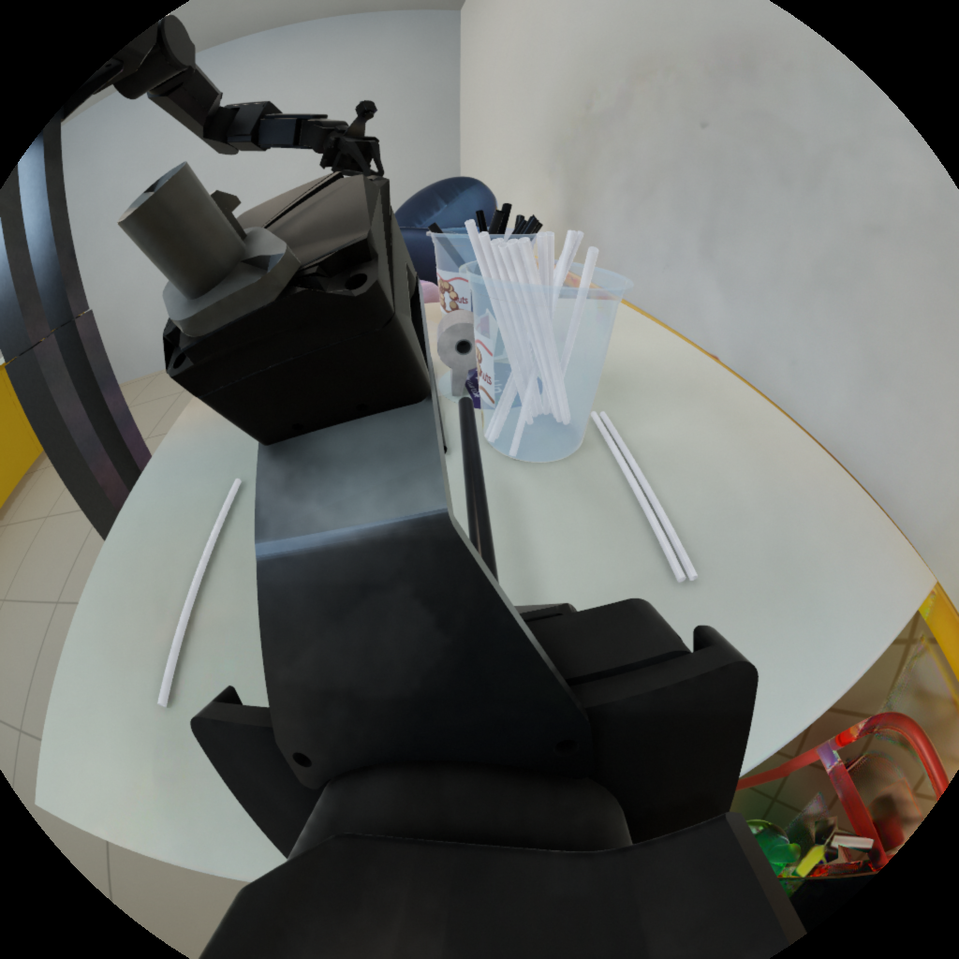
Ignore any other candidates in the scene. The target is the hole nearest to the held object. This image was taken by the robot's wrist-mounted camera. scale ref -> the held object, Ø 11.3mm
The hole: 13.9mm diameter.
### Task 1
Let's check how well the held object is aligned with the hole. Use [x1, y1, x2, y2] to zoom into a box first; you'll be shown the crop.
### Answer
[380, 330, 510, 460]
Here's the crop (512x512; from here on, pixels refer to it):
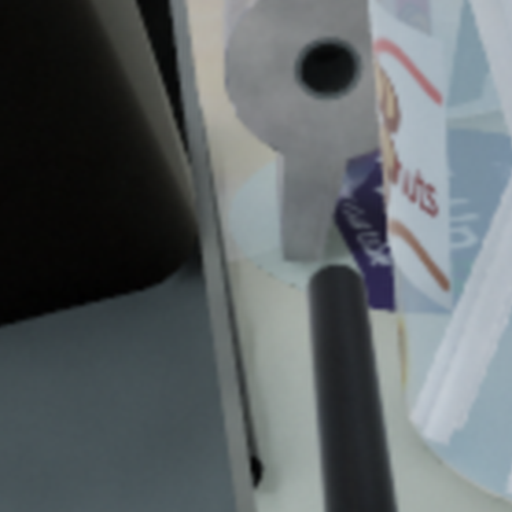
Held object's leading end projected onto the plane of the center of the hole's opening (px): [305, 72]

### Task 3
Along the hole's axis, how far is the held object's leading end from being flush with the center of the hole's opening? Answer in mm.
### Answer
Hard to tell from this far: about 80 to 120 mm. A closer look would help.
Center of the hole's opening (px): [328, 69]
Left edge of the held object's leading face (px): [306, 295]

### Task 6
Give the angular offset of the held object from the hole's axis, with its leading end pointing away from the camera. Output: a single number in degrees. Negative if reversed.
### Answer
0
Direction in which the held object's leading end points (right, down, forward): [-0.08, -0.65, 0.75]
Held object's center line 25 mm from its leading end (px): [343, 360]
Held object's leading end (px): [336, 290]

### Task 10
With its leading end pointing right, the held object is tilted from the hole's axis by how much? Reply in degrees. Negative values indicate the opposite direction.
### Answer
1
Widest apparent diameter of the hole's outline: 56 px
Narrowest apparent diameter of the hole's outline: 50 px
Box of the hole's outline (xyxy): [300, 43, 356, 94]
